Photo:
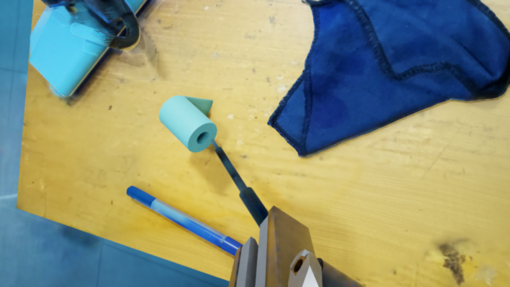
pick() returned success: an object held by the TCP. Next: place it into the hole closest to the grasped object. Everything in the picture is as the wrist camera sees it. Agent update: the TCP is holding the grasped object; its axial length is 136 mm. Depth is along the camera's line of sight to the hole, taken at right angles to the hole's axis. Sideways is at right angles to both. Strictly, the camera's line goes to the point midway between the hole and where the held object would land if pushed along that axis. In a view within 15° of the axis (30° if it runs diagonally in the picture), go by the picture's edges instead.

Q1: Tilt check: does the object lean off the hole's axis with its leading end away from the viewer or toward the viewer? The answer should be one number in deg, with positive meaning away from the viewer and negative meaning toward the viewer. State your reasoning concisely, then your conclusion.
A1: If it were straight, the object would be seen about 56° from end-on
It's seen about 46° from end-on
Its back end leans 56 - 46 = 10° toward the viewer, so its leading end points away from the viewer
Final answer: 10
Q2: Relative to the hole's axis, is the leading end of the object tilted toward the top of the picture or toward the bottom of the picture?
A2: up
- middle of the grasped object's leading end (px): [212, 140]
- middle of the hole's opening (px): [202, 137]
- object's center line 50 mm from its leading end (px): [249, 196]
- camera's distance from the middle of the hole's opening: 24.7 cm
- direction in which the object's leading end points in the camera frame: [-0.47, -0.61, 0.64]
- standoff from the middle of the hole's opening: 8.0 mm
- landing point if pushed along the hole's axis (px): [204, 133]
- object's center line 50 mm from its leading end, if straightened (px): [266, 191]
